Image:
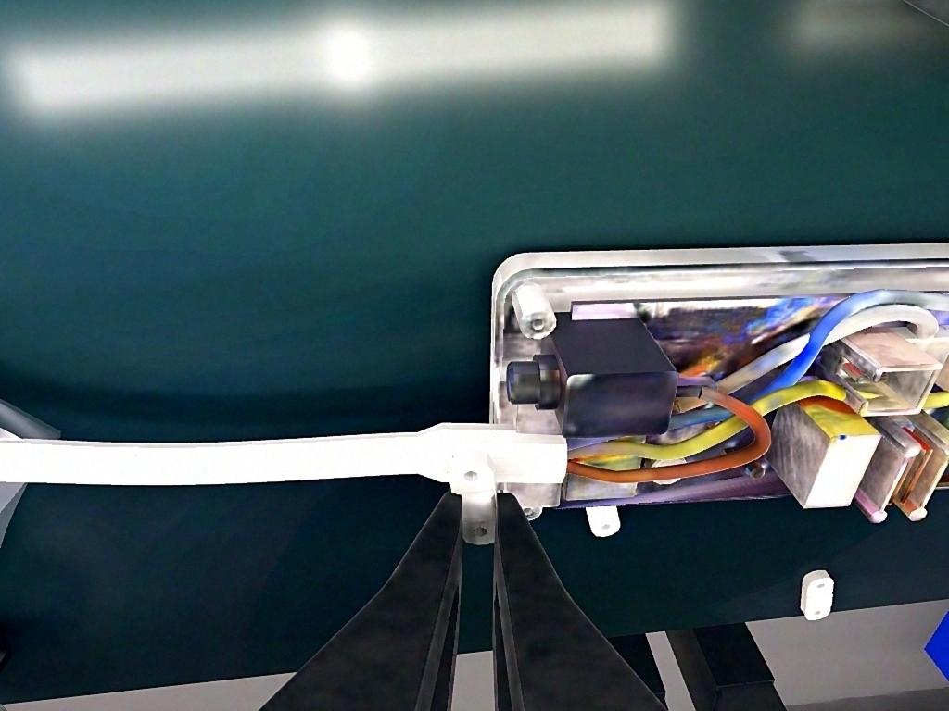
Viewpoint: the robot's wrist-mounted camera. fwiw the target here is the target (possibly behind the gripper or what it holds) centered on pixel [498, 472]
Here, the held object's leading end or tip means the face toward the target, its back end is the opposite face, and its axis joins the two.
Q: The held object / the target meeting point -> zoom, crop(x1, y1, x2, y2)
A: crop(340, 310, 660, 630)
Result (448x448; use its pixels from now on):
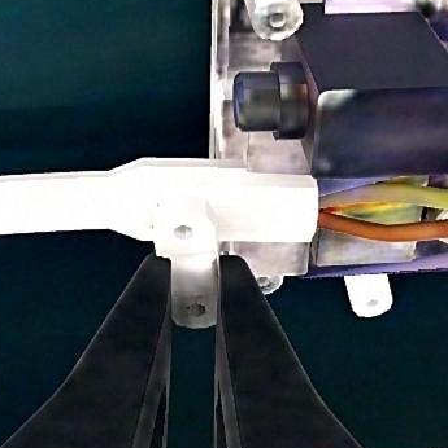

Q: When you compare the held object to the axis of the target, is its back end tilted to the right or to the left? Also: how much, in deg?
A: Left, 6°

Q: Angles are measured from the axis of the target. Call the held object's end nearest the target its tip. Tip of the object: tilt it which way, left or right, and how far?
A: 6° to the left

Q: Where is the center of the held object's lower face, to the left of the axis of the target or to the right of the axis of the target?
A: Left

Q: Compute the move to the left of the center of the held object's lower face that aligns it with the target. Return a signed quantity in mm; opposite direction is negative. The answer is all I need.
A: -5

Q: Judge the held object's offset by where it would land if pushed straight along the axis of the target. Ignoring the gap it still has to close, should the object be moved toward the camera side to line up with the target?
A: No

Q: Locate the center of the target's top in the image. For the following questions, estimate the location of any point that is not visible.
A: [221, 227]

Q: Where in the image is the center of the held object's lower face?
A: [191, 255]

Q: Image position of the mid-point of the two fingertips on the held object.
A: [195, 288]

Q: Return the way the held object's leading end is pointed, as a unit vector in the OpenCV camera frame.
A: [0.04, -0.52, 0.85]

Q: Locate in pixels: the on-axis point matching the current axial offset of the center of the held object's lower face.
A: [227, 264]

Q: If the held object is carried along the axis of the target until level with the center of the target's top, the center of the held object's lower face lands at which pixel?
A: [187, 218]

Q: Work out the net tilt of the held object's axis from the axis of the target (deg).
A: 6°
